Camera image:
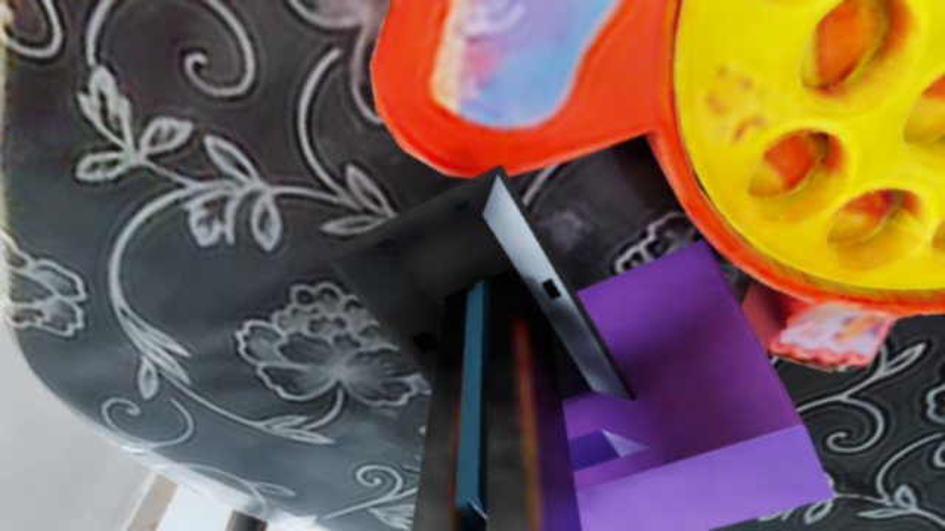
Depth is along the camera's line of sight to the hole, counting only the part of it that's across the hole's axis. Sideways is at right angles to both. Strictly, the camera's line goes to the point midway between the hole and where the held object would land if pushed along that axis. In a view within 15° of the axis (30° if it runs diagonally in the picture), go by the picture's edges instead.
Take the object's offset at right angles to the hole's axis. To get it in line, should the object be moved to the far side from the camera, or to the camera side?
To the camera side, 10.1 mm.

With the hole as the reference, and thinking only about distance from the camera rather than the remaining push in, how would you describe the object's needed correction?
Closer to the camera
